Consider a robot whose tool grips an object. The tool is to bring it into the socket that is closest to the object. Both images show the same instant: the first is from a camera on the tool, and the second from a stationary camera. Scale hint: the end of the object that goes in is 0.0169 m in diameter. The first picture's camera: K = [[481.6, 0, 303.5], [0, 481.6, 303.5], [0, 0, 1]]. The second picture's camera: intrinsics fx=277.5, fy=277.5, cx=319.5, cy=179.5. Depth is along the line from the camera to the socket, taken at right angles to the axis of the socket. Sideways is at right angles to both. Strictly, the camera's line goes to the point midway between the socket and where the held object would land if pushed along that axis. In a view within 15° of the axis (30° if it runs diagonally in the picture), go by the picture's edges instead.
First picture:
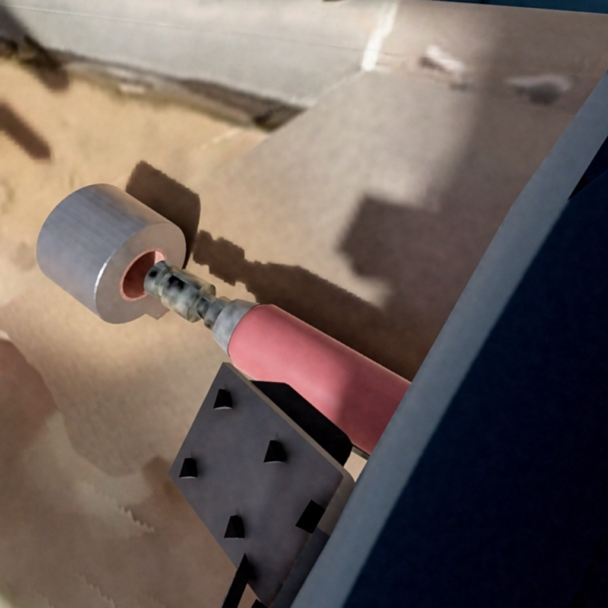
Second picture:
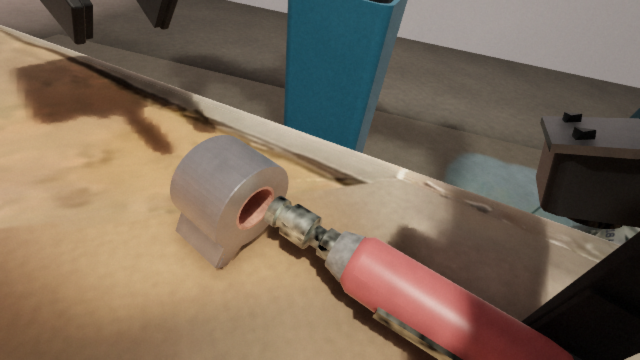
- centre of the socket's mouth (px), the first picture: (144, 275)
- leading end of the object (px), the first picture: (156, 275)
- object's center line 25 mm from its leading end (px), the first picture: (203, 304)
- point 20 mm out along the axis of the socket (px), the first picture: (179, 300)
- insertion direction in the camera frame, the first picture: [-0.81, -0.52, 0.27]
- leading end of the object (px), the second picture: (272, 208)
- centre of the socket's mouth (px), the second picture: (256, 208)
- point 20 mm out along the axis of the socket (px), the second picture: (285, 230)
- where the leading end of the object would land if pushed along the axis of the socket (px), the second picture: (262, 200)
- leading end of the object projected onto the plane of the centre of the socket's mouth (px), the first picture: (143, 266)
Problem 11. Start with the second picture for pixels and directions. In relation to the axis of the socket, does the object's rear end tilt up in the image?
yes
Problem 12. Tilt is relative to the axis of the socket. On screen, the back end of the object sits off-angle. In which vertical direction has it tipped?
Up
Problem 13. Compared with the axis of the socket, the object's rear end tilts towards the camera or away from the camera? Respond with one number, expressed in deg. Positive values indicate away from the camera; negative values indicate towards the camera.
2
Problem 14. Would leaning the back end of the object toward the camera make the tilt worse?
No
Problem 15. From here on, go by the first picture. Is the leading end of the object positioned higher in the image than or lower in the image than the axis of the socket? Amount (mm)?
2.5 mm higher
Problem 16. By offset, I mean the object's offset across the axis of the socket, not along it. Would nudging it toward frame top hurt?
Yes
